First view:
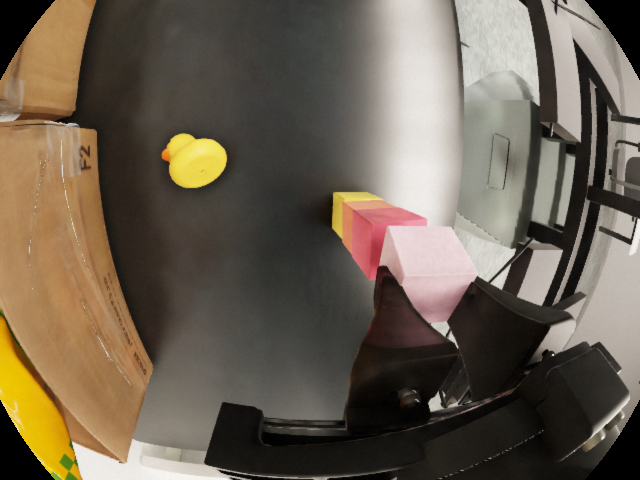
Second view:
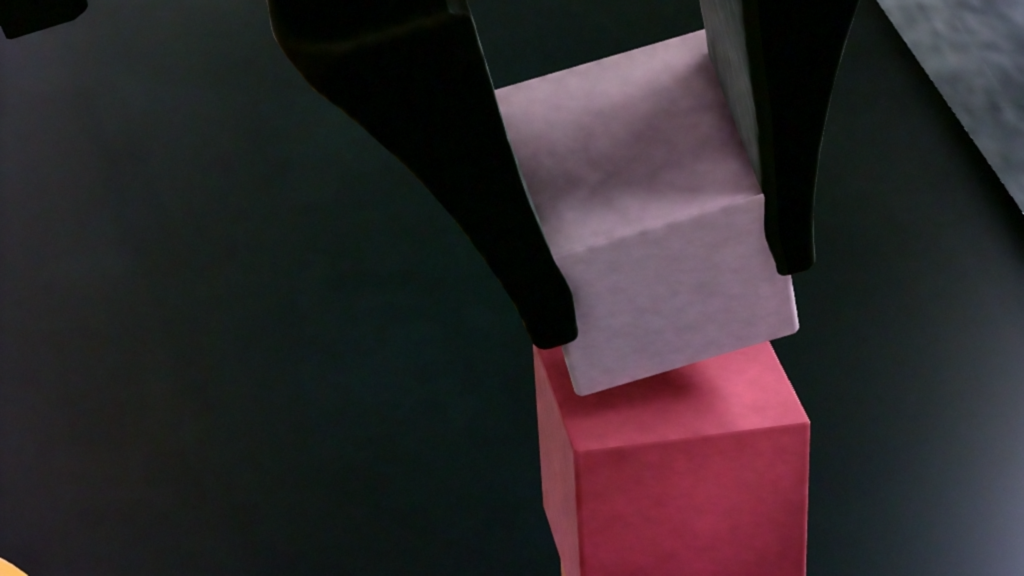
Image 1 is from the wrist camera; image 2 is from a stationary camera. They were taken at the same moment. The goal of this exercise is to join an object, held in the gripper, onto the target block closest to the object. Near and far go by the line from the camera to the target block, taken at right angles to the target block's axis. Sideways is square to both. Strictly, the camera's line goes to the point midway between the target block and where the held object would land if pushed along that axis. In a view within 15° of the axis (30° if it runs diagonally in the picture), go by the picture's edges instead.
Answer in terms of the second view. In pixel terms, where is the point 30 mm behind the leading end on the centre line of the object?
(630, 152)

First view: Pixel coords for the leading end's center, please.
(412, 252)

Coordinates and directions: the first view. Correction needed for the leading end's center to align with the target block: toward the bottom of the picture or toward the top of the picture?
down

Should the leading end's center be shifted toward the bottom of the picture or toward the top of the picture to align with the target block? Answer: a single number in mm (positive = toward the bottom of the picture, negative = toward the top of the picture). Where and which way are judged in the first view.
3.5

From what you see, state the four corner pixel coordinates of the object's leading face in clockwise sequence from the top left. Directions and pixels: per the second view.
(527, 233), (737, 169), (802, 333), (577, 400)

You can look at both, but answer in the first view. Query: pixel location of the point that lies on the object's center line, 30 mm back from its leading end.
(429, 296)

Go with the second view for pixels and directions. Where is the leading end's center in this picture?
(659, 281)

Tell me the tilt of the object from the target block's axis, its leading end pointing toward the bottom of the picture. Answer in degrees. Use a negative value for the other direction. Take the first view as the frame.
-22

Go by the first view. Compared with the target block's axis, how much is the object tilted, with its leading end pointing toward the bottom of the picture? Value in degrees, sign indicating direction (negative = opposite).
-22

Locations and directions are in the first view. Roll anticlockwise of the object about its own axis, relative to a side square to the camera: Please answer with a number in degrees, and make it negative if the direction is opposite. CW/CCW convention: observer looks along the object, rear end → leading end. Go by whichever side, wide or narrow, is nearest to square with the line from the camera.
-30

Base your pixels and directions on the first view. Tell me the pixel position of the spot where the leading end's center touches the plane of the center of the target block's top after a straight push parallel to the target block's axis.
(400, 243)

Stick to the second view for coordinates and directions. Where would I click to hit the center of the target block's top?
(666, 372)

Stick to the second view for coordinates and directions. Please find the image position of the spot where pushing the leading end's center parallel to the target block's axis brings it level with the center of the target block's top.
(660, 358)

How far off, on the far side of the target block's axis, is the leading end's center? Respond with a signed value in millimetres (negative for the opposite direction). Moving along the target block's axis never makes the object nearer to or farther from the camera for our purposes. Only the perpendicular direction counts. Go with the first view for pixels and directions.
-2.5

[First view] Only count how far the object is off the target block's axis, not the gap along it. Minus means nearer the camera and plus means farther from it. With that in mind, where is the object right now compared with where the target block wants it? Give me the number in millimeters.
-2.5 mm

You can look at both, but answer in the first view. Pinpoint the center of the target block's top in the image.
(399, 250)

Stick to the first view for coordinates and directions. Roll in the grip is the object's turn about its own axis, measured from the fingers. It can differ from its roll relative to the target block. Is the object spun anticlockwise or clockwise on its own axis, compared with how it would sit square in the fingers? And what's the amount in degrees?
0°

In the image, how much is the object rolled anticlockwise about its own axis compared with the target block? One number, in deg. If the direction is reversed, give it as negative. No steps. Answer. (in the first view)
0

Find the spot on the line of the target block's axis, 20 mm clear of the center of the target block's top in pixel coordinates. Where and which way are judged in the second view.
(665, 262)

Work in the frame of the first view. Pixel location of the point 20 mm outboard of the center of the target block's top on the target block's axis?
(417, 264)

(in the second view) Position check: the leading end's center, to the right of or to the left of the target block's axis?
left

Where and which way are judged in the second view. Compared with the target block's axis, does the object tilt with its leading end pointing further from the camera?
yes

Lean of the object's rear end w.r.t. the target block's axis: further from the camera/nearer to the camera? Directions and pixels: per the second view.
nearer
